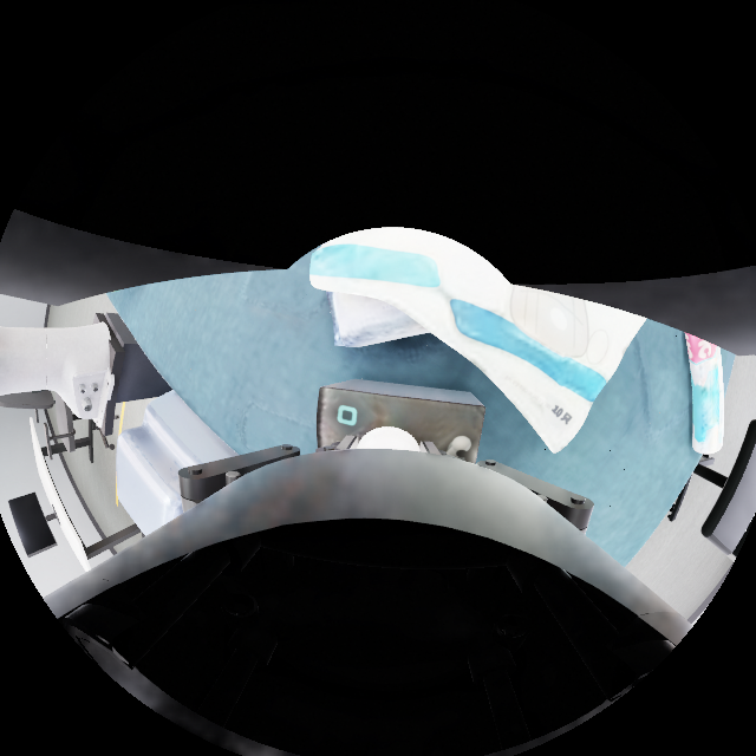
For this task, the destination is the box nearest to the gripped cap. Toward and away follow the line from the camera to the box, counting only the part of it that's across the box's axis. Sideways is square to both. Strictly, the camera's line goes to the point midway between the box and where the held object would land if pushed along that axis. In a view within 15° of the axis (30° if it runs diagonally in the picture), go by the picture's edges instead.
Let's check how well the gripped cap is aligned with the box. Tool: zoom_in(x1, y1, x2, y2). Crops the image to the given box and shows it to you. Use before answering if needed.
zoom_in(250, 180, 650, 580)
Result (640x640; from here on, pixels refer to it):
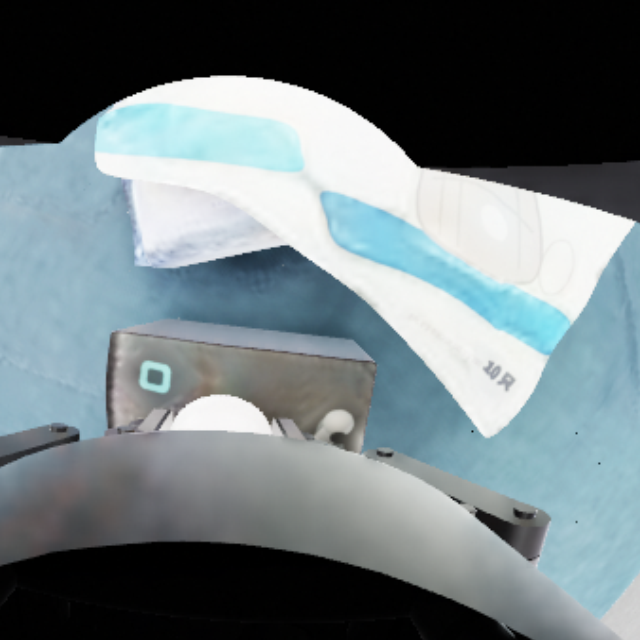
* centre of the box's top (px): (223,465)
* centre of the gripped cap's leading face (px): (220,441)
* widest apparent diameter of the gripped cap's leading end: 103 px
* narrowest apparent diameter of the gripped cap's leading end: 87 px
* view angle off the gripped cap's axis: 30°
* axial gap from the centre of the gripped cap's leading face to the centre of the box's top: 10.0 mm

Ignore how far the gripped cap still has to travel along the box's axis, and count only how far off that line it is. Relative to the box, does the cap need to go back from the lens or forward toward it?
Back from the lens, 13.2 mm.

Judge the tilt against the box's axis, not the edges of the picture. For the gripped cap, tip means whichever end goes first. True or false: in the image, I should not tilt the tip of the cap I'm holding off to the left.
True

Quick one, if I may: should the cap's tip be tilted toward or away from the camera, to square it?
Away

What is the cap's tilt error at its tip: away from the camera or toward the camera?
The tip is off by 6° toward the camera.
